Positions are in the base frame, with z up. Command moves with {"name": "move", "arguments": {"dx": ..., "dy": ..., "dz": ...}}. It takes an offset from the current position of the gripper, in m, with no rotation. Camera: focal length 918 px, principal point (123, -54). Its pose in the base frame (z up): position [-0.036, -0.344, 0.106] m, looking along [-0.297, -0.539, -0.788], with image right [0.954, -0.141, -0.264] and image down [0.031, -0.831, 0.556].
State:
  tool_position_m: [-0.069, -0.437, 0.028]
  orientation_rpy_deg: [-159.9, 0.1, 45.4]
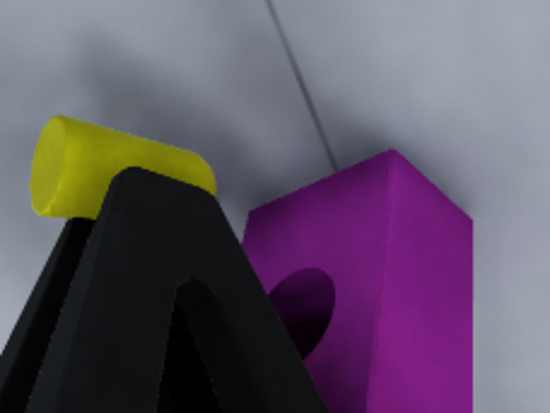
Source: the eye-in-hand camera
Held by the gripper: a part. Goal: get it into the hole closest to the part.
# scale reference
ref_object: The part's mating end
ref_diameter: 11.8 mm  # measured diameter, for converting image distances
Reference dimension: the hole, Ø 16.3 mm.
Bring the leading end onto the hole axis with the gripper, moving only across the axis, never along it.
{"name": "move", "arguments": {"dx": -0.003, "dy": -0.002, "dz": 0.005}}
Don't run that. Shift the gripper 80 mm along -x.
{"name": "move", "arguments": {"dx": -0.080, "dy": 0.000, "dz": 0.000}}
